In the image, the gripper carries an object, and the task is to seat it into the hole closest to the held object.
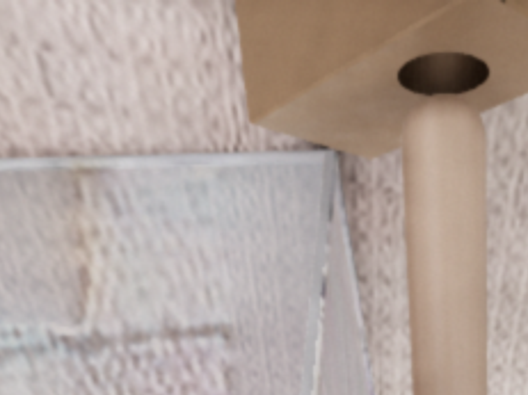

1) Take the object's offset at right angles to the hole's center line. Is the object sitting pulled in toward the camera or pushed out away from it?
Pulled in toward the camera, 2.1 mm.
